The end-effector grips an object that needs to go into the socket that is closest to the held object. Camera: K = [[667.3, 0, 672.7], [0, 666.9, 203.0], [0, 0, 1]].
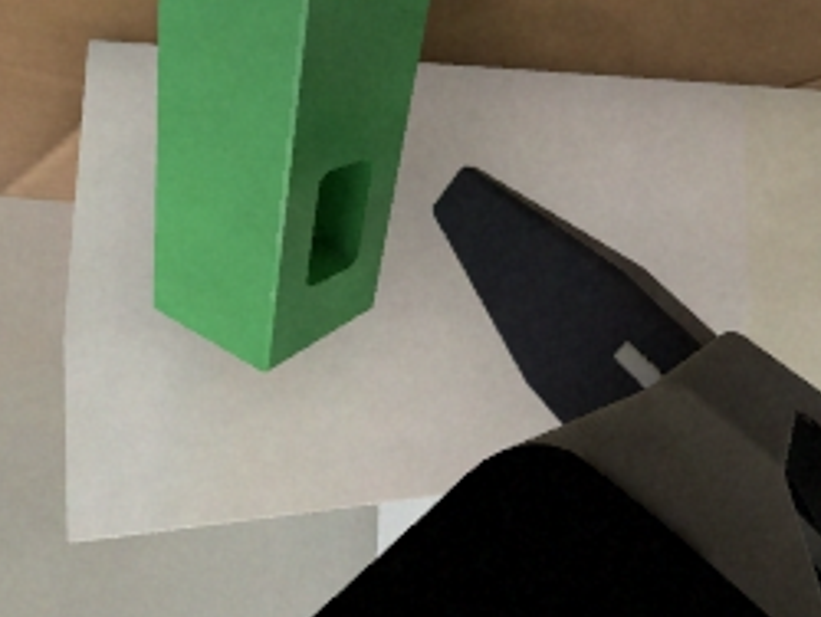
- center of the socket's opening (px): [340, 222]
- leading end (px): [450, 186]
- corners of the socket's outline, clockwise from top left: [320, 173], [374, 156], [356, 264], [305, 290]
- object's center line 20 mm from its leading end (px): [552, 290]
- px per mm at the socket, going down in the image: 8.5
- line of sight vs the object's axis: 61 degrees
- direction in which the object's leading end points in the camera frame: [-0.72, -0.65, 0.26]
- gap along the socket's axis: 6.6 mm
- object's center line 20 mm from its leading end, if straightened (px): [582, 251]
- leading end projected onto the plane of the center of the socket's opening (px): [409, 165]

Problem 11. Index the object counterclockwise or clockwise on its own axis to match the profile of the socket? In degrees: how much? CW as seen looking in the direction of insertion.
16 degrees counterclockwise

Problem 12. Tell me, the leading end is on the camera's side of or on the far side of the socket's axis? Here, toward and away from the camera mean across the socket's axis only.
far side

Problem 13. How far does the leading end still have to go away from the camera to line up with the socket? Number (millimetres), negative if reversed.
-6.6

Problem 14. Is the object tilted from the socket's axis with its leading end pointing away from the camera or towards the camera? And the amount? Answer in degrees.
2 degrees away

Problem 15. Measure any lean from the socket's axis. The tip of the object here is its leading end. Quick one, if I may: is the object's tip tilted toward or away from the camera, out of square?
Away

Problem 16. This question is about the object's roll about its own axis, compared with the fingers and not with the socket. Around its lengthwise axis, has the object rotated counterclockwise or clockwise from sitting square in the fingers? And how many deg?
3 degrees clockwise

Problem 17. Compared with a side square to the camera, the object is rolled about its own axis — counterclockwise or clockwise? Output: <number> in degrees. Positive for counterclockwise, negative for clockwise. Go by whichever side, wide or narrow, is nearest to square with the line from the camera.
+24
